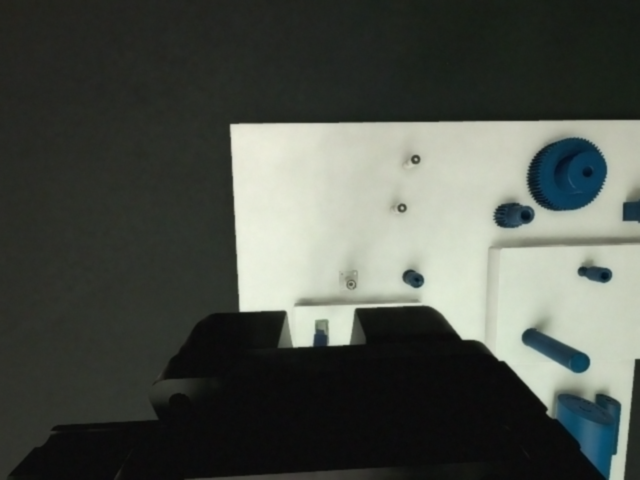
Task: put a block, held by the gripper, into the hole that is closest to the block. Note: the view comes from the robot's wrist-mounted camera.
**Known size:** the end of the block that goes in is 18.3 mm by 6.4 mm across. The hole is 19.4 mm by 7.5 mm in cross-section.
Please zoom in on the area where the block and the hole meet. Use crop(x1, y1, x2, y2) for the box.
crop(270, 280, 370, 380)
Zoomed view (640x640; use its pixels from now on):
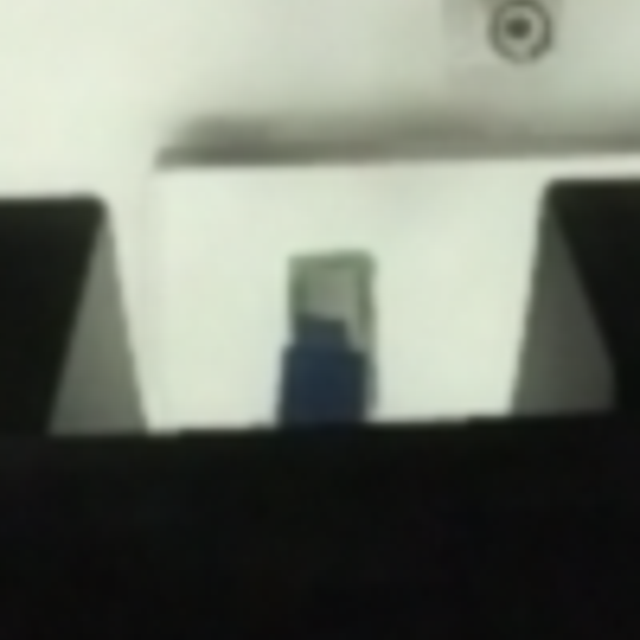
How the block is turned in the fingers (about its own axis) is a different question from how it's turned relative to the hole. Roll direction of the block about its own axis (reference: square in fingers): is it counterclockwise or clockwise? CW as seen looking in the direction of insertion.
Clockwise
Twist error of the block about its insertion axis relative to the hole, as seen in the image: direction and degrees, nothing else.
clockwise 8°
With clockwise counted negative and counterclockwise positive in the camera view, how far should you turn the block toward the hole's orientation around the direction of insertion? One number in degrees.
+8°
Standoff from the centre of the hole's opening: 29.8 mm
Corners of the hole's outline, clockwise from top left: [305, 269], [359, 267], [361, 400], [308, 402]
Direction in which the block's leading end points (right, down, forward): [-0.02, -0.06, 1.00]
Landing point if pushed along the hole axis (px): [306, 275]
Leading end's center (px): [311, 391]
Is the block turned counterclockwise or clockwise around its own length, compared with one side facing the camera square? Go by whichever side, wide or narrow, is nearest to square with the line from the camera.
Clockwise
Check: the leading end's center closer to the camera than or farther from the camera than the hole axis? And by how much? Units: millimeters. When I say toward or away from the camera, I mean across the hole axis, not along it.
Closer, 8.9 mm
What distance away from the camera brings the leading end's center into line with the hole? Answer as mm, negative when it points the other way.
8.9
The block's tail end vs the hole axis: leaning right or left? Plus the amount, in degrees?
0°
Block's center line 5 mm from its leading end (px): [312, 414]
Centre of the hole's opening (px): [333, 335]
